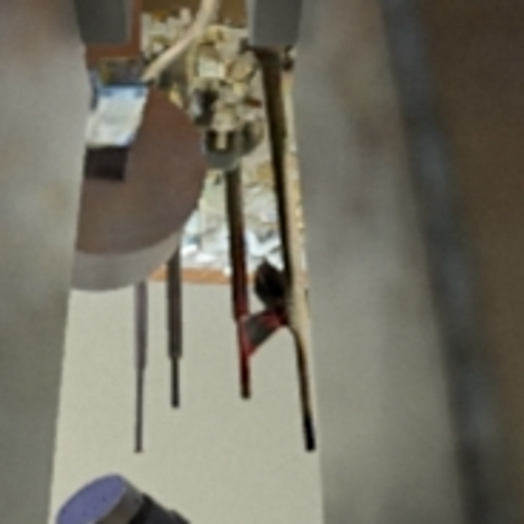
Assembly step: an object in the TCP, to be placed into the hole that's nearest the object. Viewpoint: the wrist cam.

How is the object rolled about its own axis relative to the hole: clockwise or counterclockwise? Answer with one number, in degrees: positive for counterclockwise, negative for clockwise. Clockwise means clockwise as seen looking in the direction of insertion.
15.6
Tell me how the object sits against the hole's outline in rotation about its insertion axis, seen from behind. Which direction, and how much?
Counterclockwise, 15.6 degrees
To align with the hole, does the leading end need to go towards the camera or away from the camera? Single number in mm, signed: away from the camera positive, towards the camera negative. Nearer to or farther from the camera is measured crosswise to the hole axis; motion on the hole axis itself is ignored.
3.4
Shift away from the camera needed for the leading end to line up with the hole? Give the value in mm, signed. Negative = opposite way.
3.4
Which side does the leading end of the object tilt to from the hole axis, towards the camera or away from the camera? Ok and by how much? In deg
0.1 degrees away
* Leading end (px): (104, 129)
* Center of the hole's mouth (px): (101, 160)
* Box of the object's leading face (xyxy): [76, 109, 133, 149]
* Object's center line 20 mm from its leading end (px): (113, 91)
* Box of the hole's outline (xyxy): [70, 137, 130, 182]
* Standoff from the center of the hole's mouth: 27.1 mm
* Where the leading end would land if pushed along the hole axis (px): (97, 171)
